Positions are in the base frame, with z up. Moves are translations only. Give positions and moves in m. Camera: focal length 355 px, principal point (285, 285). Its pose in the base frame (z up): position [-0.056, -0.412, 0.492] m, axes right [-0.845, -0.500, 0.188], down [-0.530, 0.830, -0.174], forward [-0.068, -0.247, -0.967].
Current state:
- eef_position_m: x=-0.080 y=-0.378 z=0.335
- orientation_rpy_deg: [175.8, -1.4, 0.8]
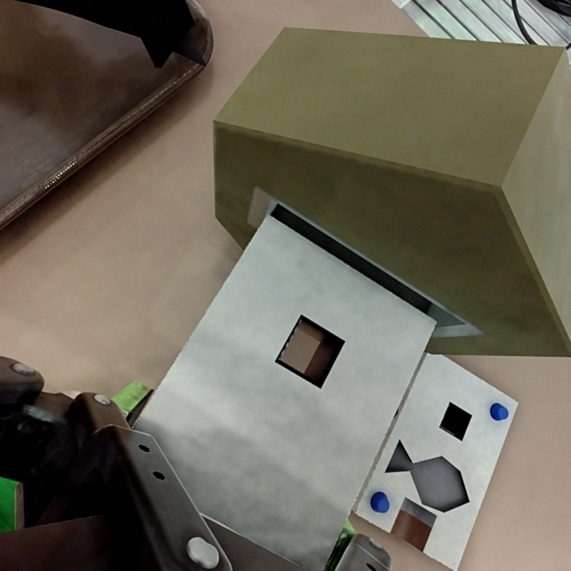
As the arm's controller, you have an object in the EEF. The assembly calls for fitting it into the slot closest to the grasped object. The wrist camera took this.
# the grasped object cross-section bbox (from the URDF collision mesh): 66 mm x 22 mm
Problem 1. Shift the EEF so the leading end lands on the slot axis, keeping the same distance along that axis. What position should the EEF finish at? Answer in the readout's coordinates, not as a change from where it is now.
x=-0.082 y=-0.378 z=0.339

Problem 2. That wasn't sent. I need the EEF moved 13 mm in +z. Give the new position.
x=-0.080 y=-0.378 z=0.348
